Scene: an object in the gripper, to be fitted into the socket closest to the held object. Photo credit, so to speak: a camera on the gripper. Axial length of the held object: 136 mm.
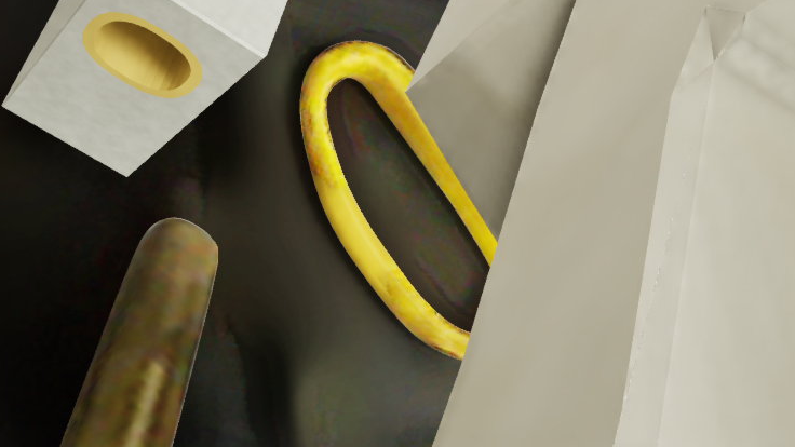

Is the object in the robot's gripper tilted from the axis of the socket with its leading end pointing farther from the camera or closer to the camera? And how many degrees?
14.4 degrees farther
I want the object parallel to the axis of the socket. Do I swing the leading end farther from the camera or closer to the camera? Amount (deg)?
14.4 degrees closer
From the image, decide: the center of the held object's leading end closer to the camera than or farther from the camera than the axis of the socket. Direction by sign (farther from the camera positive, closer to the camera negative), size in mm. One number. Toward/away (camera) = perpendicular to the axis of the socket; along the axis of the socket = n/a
2.5
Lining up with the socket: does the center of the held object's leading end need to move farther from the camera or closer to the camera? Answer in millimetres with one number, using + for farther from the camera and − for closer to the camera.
-2.5
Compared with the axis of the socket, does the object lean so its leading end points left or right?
Left
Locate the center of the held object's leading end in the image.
[183, 237]
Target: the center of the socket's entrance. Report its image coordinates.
[142, 56]
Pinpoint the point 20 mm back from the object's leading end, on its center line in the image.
[150, 339]
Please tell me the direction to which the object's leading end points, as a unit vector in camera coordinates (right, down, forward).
[0.15, -0.64, 0.75]
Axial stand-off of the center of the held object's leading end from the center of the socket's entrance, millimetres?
26.7 mm
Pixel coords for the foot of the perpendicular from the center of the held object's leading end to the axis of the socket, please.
[80, 187]
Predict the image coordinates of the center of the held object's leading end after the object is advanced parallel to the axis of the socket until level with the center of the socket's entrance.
[234, 106]
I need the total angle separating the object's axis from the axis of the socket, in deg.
14.5
